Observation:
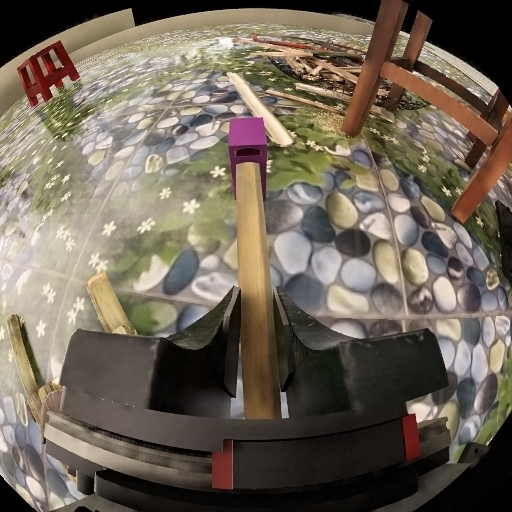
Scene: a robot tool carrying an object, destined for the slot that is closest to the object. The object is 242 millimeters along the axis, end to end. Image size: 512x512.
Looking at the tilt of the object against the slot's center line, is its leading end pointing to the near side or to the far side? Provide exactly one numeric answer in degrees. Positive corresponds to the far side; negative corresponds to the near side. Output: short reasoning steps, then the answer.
If it were straight, the object would be seen about 40° from end-on
It's seen about 40° from end-on
Its rear end leans 40 - 40 = 0°
Final answer: 0
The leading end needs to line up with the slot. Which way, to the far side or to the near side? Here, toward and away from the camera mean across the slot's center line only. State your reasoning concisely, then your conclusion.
Leading end at (247, 164), slot at (248, 152)
Gap along the axis ≈ 15.7 mm
Pushed straight in, it lands at (247, 155)
Its miss has a component of 2.9 px to the far side
Scale that way ≈ 0.78 px/mm
Offset = 2.9 / 0.78 = 3.7 mm
Final answer: near side
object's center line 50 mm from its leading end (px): (249, 204)
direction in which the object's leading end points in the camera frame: [-0.06, -0.89, 0.46]
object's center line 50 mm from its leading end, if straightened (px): (249, 204)
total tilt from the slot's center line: 0 deg
